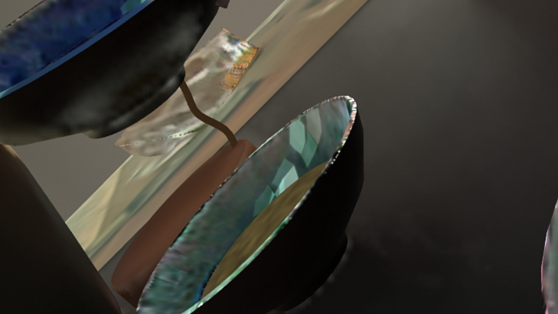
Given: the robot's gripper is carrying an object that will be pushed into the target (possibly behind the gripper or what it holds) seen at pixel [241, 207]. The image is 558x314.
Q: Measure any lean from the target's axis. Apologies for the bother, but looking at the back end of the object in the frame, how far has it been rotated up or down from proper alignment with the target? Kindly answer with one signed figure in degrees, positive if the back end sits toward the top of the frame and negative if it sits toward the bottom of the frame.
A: +11.9°
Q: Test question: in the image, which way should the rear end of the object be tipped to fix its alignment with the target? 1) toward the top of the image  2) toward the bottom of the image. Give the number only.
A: 2
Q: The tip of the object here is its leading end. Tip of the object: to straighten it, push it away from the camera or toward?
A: Toward
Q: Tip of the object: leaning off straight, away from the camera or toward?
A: Away
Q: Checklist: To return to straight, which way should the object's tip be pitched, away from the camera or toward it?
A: The tip should be pitched 12.6° toward the camera.
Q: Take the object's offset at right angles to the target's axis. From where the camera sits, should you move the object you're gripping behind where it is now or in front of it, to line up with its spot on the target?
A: Behind
